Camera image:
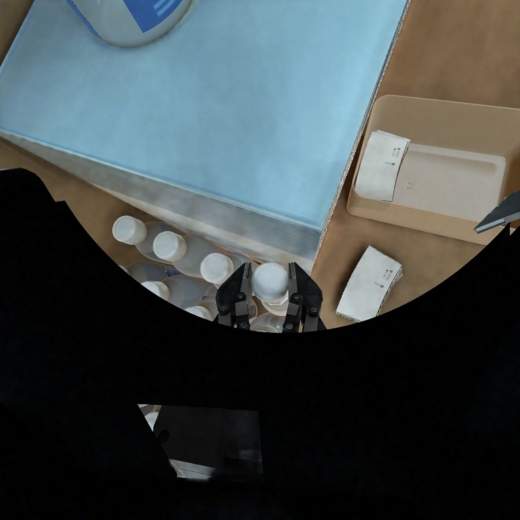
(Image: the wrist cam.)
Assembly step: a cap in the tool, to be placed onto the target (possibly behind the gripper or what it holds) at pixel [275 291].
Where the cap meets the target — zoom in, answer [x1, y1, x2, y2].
[230, 230, 330, 330]
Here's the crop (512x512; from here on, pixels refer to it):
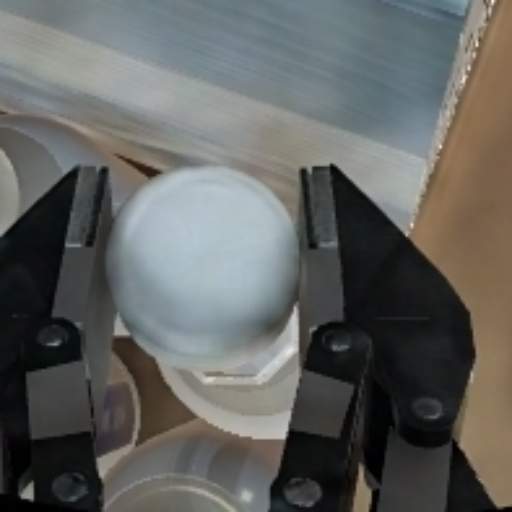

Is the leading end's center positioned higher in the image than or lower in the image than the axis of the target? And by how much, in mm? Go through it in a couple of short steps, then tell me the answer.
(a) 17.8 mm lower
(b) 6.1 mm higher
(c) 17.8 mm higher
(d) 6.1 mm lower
Leading end at (205, 278), target at (230, 316)
Gap along the axis ≈ 19.4 mm
Pushed straight on, it lands at (220, 283)
Its miss has a component of 32.8 px up in the image
Scale that way ≈ 5.35 px/mm
Offset = 32.8 / 5.35 = 6.1 mm
Answer: b

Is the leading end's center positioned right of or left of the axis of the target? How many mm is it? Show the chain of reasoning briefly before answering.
Leading end at (205, 278), target at (230, 316)
Gap along the axis ≈ 19.4 mm
Pushed straight on, it lands at (220, 283)
Its miss has a component of 9.9 px left
Scale that way ≈ 5.27 px/mm
Offset = 9.9 / 5.27 = 1.9 mm
Answer: left, 1.9 mm

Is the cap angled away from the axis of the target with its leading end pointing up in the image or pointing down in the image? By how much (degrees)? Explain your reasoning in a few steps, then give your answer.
Leading end at (205, 278)
10 mm back along its center line: (203, 265)
If it were straight, that would be at (196, 275)
The difference has a component of 9.8 px up in the image
At about 6.11 px/mm, that's 9.8 / 6.11 = 1.6 mm
Its tail end leans asin(1.6 / 10) = 9° that way, so its leading end points down in the image
Answer: down, 9 deg

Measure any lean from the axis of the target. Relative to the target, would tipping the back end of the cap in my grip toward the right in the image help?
No
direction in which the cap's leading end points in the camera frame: [0.07, 0.31, 0.95]
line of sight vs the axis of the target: 7 deg
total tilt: 12 deg
